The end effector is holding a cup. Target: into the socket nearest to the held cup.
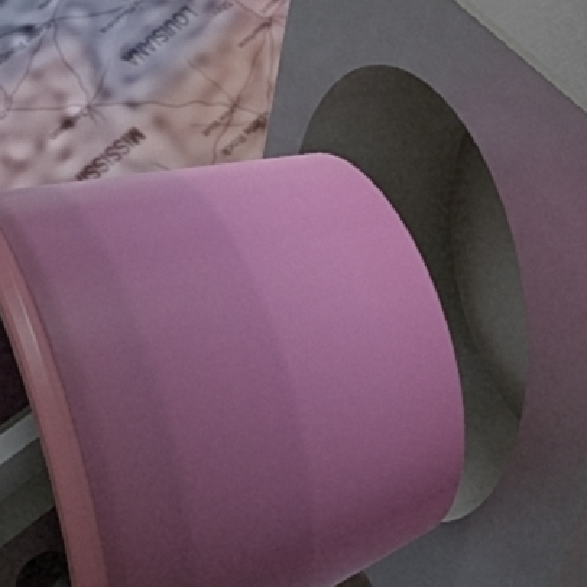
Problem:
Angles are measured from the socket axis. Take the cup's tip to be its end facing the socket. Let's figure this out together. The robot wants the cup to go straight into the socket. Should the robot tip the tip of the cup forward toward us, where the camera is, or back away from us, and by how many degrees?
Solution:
Back away from us, 4 degrees.
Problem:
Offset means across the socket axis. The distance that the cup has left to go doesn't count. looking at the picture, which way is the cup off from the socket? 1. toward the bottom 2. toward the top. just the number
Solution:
1
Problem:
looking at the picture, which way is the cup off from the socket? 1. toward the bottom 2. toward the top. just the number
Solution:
1
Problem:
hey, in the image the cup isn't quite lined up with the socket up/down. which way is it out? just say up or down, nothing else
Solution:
down
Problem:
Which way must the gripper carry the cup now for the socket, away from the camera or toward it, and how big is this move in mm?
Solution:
Toward the camera, 2.5 mm.
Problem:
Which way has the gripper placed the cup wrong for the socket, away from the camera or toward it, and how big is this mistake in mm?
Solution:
Away from the camera, 2.5 mm.
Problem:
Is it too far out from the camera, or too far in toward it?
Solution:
Too far out from the camera, 2.5 mm.
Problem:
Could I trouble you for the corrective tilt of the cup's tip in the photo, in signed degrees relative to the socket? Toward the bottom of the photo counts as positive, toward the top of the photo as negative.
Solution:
+6°
